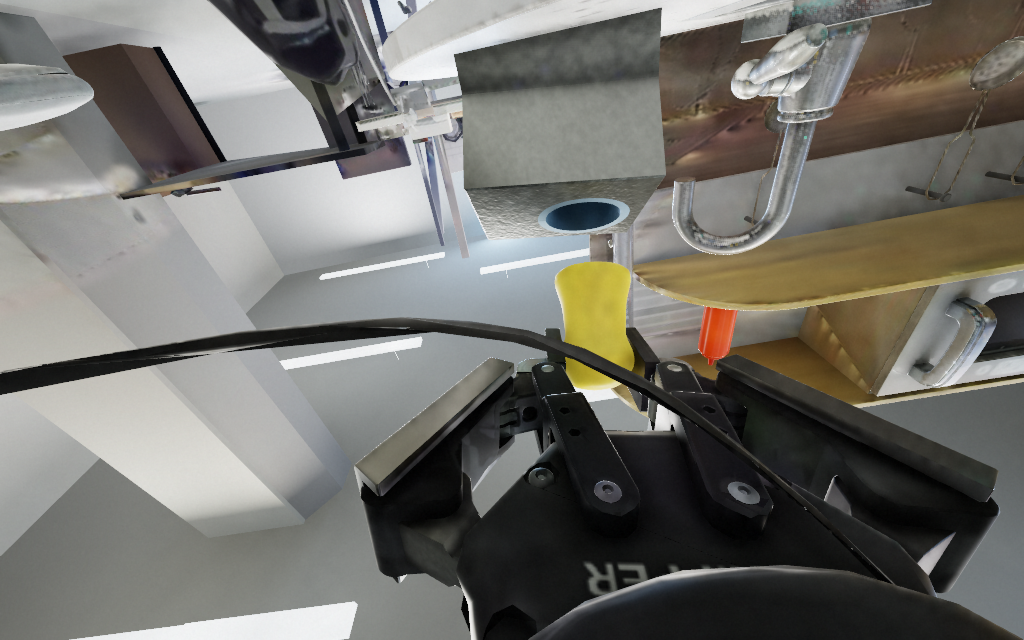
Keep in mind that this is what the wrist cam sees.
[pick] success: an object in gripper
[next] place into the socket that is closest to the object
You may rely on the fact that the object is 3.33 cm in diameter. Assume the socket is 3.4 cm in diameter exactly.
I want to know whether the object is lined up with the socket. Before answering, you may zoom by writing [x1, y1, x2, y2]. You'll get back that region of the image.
[460, 110, 790, 440]
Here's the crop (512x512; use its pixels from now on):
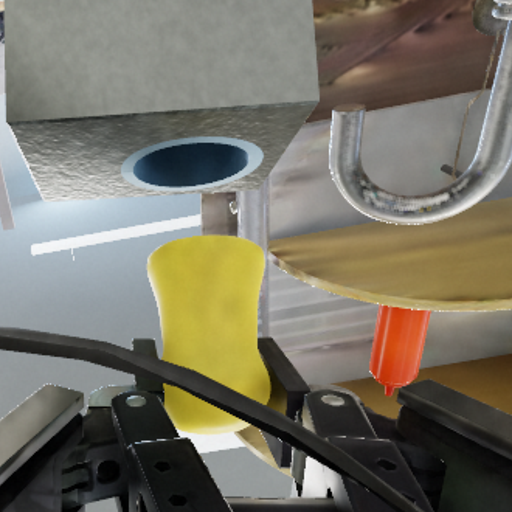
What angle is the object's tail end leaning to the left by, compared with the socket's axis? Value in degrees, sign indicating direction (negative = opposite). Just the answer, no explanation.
0
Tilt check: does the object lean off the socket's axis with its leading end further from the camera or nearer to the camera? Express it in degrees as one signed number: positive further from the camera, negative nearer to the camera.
7
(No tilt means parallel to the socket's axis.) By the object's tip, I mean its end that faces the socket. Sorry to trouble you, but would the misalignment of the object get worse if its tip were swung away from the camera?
Yes
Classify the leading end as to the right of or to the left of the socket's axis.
right
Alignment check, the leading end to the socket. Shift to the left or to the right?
left
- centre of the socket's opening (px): [189, 166]
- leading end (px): [203, 253]
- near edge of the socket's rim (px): [187, 143]
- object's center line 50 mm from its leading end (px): [211, 427]
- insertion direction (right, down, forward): [-0.03, -0.99, 0.10]
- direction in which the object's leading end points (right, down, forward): [0.00, -0.98, 0.21]
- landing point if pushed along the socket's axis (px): [198, 166]
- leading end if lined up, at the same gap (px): [194, 254]
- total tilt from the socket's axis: 7°
